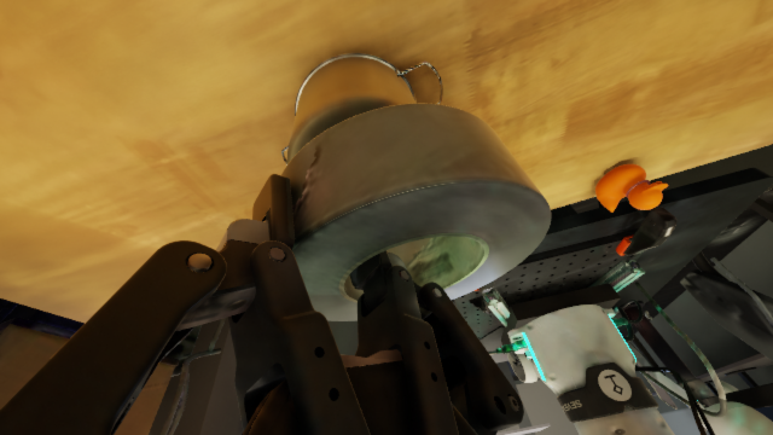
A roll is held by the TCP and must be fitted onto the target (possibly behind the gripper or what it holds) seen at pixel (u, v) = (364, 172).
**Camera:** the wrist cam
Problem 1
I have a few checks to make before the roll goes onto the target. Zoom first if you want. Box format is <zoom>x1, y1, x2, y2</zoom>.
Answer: <zoom>170, 10, 560, 400</zoom>
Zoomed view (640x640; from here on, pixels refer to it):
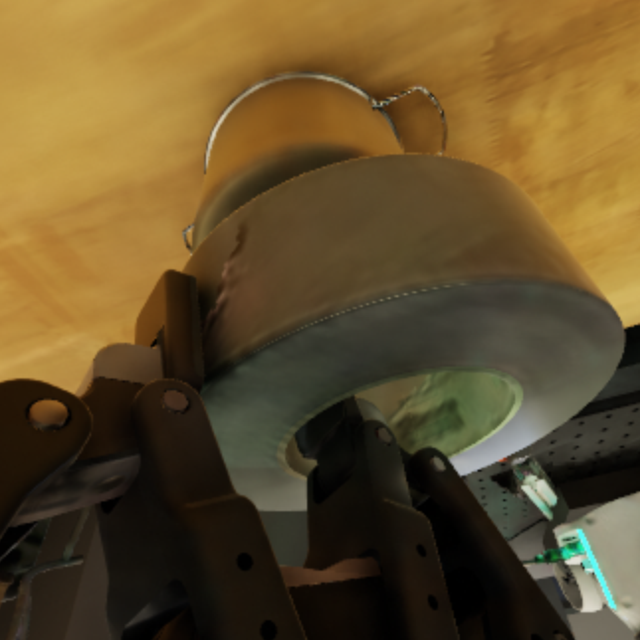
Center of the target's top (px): (318, 267)
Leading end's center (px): (367, 325)
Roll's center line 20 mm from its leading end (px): (381, 368)
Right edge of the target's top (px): (434, 247)
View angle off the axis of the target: 37°
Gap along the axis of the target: 16.2 mm
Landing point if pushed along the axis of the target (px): (361, 297)

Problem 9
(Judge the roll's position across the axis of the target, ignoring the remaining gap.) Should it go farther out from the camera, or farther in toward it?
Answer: Farther in toward the camera, 18.7 mm.

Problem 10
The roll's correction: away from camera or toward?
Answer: Toward the camera.

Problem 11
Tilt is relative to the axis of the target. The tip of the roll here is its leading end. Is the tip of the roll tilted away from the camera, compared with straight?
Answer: No

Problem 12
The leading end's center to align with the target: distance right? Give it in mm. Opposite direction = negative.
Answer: -14.9

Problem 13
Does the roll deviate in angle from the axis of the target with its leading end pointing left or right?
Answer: Left

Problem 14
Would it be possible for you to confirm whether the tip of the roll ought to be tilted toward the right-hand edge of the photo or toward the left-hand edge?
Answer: It ought to be tilted toward the right-hand edge.
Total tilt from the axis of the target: 9°
